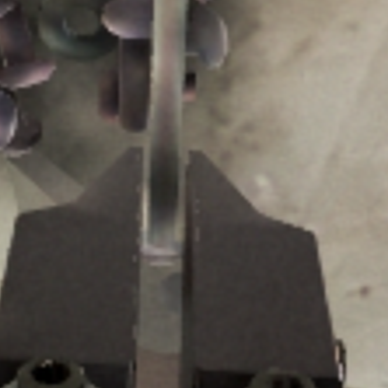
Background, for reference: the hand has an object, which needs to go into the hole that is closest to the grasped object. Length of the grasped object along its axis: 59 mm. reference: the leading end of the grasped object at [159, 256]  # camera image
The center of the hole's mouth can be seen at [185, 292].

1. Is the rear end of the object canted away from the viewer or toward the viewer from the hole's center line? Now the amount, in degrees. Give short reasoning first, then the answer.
If it were straight, the object would be seen about 46° from end-on
It's seen about 48° from end-on
Its rear end leans 48 - 46 = 2° away from the viewer, so its leading end points toward the viewer
Final answer: 2° away
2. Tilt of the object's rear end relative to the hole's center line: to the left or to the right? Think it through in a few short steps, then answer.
Leading end at [159, 256]
30 mm back along its center line: [166, 64]
If it were straight, that would be at [132, 69]
The difference has a component of 34.5 px to the right
At about 8.64 px/mm, that's 34.5 / 8.64 = 4.0 mm
Its rear end leans asin(4.0 / 30) = 8° that way, so its leading end points to the left
Final answer: right
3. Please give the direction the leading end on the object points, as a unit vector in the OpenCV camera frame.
[-0.06, 0.78, 0.63]
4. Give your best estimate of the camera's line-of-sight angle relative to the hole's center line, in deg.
45
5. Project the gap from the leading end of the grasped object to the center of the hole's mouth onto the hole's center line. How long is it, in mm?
7.2 mm
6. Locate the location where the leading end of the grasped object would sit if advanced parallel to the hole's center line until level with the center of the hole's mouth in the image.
[165, 294]
